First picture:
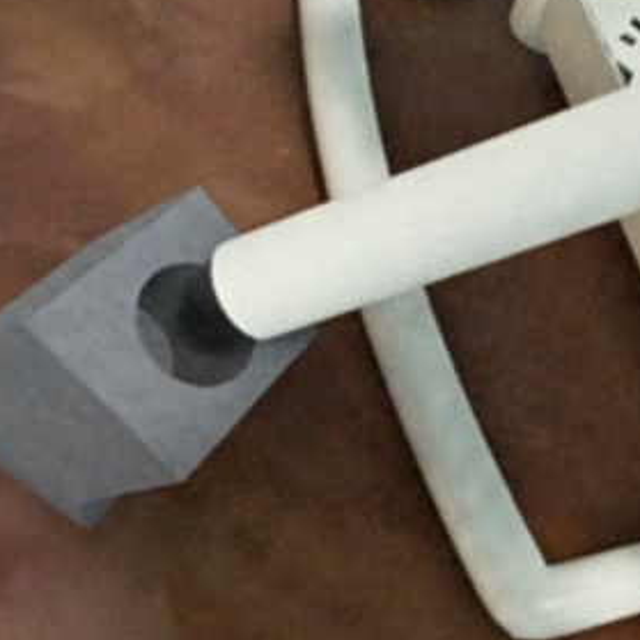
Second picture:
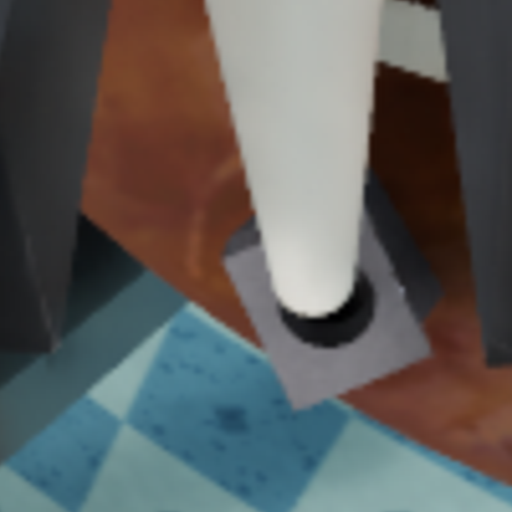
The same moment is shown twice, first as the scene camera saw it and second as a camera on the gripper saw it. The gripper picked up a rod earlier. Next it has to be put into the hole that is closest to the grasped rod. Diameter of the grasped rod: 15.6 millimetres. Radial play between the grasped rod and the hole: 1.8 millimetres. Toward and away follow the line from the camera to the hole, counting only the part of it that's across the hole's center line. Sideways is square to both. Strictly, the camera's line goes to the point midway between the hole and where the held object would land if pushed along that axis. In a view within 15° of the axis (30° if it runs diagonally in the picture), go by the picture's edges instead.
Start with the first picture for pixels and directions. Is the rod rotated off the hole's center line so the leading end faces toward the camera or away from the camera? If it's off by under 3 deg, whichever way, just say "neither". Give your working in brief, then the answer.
If it were straight, the rod would be seen about 37° from end-on
It's seen about 56° from end-on
Its rear end leans 56 - 37 = 19° away from the camera, so its leading end points toward the camera
So: toward
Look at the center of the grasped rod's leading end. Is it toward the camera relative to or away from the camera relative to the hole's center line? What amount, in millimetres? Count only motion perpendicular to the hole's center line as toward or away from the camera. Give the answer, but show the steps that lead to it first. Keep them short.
Leading end at (247, 290), hole at (199, 324)
Gap along the axis ≈ 5.4 mm
Pushed straight in, it lands at (227, 298)
Its miss has a component of 37.0 px away from the camera
Scale that way ≈ 5.61 px/mm
Offset = 37.0 / 5.61 = 6.6 mm
So: 6.6 mm away
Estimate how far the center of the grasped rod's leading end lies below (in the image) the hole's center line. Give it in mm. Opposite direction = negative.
-2.1
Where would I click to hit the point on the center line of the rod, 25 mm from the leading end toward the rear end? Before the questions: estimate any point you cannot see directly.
(388, 239)
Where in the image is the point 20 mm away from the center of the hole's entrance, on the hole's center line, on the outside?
(279, 294)
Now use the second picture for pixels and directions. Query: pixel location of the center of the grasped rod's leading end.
(313, 277)
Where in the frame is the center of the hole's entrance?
(327, 303)
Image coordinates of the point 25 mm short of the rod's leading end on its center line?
(312, 256)
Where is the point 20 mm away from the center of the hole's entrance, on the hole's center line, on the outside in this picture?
(328, 322)
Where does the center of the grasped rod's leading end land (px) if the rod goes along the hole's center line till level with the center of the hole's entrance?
(313, 273)
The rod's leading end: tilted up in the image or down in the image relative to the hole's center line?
down
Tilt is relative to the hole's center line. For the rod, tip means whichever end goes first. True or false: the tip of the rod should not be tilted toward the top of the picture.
False
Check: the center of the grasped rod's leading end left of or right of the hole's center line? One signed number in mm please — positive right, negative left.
-2.7
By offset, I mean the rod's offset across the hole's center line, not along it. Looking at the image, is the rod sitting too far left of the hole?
Yes
